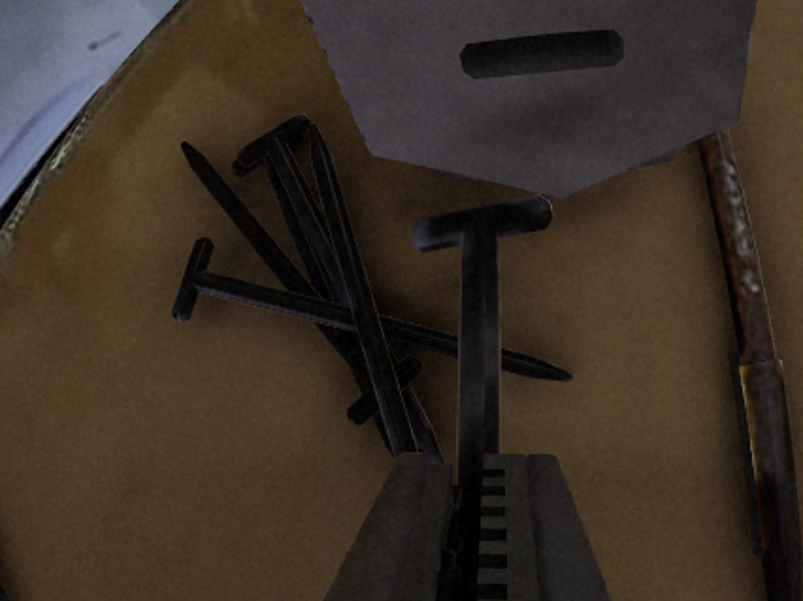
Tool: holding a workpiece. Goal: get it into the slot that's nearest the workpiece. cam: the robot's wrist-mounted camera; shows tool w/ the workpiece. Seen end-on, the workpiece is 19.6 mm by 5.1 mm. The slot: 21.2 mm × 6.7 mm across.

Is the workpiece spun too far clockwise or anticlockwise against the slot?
anticlockwise

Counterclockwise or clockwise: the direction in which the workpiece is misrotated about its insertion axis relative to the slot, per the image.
counterclockwise

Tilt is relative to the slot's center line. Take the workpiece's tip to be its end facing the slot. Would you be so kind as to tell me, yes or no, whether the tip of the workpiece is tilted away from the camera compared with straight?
No

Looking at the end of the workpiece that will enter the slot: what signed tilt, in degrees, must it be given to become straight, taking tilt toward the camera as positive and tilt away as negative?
-2°

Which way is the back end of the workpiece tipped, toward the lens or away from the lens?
Away from the lens

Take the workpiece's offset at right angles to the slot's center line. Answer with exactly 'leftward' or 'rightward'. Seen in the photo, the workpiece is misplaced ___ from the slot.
leftward

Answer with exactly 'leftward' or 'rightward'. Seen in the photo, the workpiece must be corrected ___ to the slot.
rightward

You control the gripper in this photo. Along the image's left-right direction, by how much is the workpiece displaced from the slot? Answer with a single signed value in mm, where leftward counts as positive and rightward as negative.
+9 mm

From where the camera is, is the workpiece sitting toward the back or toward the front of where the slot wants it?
back

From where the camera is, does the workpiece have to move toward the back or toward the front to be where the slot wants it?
front
